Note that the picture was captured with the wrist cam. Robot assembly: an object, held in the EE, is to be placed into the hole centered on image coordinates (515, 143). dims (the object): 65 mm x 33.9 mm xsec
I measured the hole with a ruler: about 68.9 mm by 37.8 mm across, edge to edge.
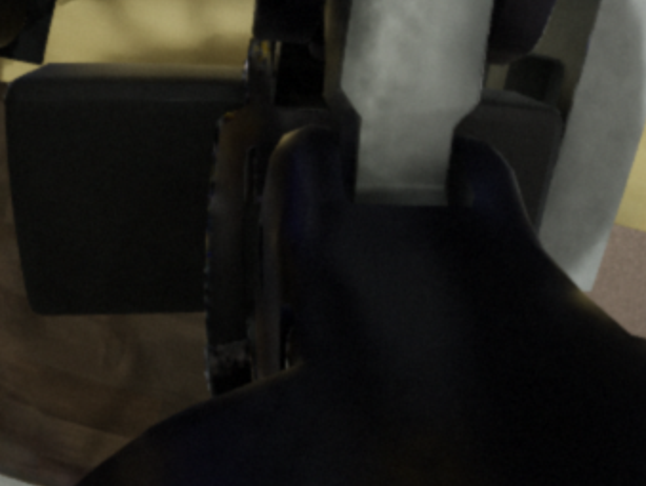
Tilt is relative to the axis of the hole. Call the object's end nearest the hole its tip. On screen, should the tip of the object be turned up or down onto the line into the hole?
down
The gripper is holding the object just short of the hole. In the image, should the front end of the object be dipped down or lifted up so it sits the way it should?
down
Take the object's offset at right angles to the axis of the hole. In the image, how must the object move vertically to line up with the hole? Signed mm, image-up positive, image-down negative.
+16.7 mm
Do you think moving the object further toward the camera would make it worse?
Yes
